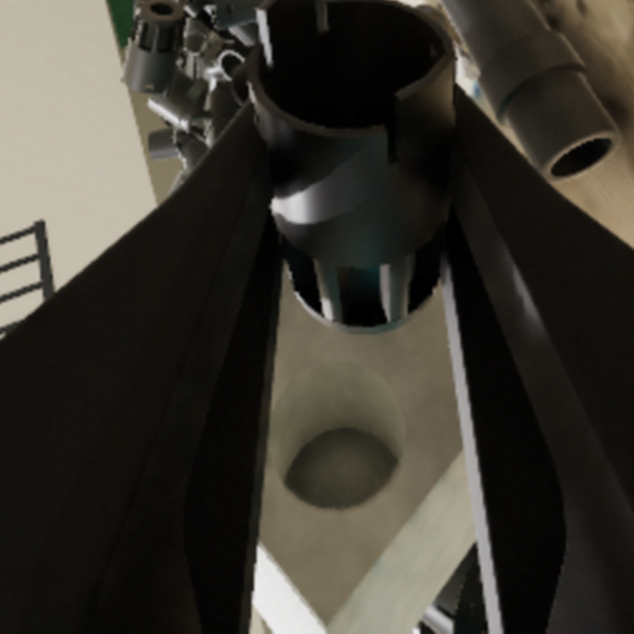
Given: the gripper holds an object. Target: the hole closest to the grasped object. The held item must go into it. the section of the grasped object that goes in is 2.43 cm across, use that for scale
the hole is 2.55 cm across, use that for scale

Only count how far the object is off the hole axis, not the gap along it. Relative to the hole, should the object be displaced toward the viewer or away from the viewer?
Away from the viewer
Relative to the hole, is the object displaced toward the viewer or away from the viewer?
Toward the viewer
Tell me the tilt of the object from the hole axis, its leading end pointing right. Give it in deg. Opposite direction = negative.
0
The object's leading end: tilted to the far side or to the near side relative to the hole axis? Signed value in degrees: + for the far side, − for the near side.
0
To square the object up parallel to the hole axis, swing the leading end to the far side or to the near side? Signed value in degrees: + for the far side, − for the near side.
0
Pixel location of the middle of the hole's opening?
(336, 429)
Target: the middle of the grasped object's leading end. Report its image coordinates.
(365, 263)
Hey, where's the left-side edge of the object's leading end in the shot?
(289, 272)
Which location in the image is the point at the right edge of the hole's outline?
(404, 421)
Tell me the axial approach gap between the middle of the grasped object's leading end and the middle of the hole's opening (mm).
56
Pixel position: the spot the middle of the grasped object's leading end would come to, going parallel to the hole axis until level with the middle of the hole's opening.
(379, 461)
